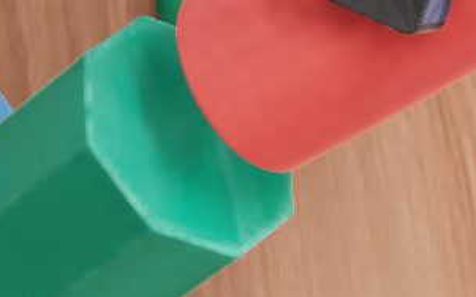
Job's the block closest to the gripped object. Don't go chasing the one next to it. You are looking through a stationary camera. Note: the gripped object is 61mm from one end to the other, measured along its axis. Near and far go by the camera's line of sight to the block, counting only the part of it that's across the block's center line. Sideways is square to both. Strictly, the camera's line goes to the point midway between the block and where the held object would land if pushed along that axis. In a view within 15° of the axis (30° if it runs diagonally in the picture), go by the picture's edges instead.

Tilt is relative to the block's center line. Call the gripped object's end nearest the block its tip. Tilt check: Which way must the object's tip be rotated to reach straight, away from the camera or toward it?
The tip must be rotated 9.4° away from the camera.
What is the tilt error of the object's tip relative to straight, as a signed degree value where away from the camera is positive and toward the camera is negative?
-9.4°
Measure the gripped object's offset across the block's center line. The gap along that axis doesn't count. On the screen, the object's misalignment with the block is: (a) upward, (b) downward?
(a) upward
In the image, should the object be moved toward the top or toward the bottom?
Bottom
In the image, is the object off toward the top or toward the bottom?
Top
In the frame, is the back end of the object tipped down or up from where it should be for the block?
down
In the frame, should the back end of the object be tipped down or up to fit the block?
up
